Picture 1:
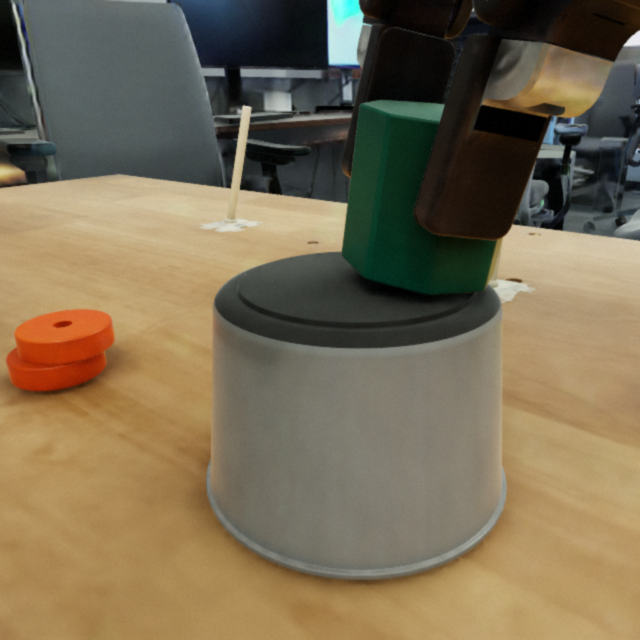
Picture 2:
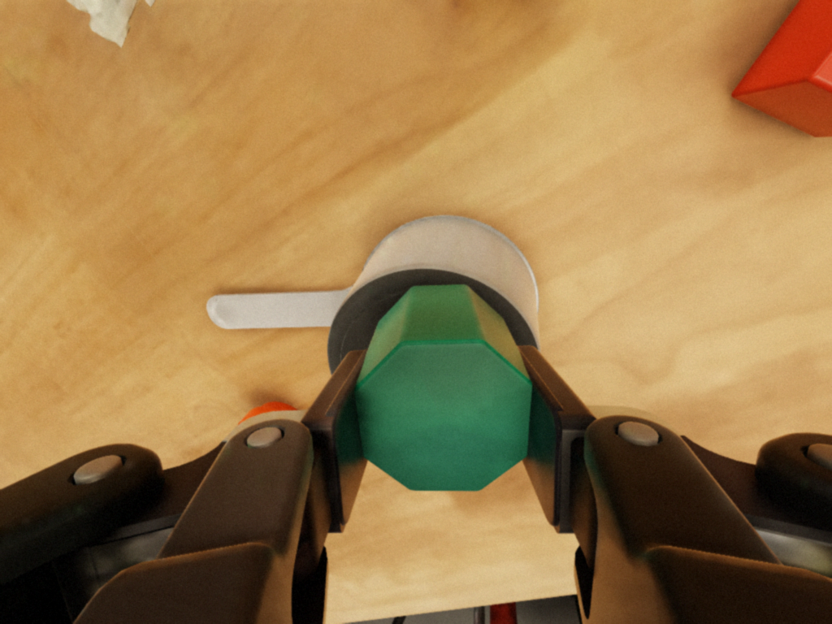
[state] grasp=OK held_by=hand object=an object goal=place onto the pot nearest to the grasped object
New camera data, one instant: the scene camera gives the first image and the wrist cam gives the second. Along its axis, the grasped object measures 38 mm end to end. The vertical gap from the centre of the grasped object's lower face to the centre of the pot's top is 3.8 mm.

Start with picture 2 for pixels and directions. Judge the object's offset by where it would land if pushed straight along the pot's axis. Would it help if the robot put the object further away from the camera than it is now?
Yes
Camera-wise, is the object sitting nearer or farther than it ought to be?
nearer
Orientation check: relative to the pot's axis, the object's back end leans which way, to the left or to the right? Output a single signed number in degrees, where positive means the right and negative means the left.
6.4
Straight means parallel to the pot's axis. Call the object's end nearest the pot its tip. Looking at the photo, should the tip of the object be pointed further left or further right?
It should be pointed further right.
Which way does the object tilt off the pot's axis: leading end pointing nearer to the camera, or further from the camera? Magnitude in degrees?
further, 5.7°
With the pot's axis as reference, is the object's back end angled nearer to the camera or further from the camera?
nearer
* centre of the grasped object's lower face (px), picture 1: (417, 264)
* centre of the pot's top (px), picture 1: (355, 280)
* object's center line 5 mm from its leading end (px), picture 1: (420, 246)
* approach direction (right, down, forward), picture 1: [0.02, 0.93, 0.36]
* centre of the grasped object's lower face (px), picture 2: (440, 343)
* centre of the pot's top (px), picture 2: (427, 376)
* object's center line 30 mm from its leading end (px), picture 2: (442, 401)
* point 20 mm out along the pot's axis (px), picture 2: (416, 417)
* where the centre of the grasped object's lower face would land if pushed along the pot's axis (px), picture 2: (441, 337)
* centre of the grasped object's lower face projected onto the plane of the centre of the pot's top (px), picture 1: (416, 278)
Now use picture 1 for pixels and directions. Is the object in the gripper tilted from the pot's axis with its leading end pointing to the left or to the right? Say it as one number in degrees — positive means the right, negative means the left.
-7.1
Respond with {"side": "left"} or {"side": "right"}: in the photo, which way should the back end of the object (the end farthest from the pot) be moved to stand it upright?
{"side": "left"}
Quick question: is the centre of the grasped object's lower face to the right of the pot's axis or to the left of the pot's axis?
right
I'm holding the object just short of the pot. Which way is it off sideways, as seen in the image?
Right.
